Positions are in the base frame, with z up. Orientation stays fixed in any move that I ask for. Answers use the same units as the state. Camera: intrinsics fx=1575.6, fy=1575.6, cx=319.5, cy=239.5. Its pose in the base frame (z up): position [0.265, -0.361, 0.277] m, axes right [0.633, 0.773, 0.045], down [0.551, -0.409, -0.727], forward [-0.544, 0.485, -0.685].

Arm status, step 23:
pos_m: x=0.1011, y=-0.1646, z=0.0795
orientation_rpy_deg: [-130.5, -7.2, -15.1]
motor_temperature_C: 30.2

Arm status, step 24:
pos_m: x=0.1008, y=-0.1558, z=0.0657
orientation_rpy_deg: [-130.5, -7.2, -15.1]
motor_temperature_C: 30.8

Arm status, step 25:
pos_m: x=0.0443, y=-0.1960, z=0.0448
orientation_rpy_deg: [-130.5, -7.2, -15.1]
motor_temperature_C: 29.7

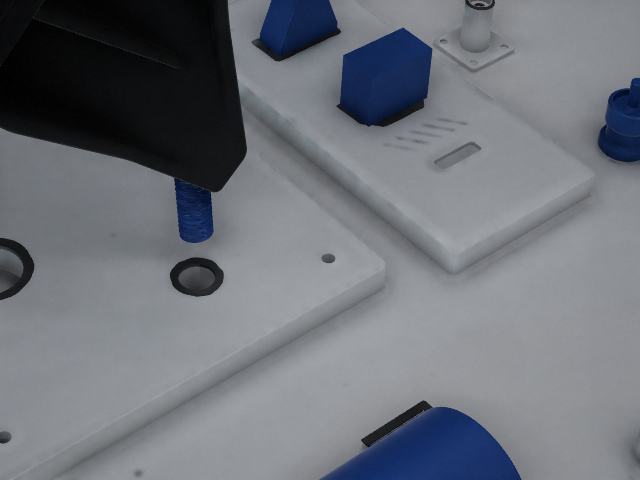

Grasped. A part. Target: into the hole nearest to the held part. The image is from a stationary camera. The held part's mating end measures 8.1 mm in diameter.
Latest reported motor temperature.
29.7 C

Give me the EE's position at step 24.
x=0.1008, y=-0.1558, z=0.0657

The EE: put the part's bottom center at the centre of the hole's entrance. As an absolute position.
x=0.0480, y=-0.1987, z=0.0349

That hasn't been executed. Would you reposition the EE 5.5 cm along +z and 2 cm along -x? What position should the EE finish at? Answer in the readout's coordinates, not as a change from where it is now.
x=0.0243, y=-0.1960, z=0.0998
